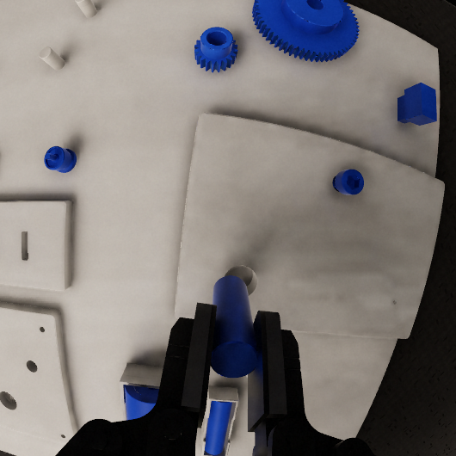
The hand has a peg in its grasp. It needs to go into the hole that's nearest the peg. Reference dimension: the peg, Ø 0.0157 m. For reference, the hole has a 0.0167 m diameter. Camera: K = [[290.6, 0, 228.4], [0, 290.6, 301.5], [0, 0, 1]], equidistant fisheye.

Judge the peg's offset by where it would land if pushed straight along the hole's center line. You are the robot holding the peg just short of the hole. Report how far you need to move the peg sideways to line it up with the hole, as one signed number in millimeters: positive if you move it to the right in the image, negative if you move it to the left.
+6.1 mm

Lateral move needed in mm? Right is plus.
6.1 mm

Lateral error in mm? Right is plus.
-6.1 mm

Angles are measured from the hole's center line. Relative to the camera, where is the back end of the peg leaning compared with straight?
Away from the camera

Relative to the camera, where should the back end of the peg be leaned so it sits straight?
Toward the camera

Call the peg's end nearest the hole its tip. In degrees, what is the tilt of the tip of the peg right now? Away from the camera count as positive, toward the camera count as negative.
-9°

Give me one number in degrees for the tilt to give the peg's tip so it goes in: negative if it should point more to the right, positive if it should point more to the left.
+7°
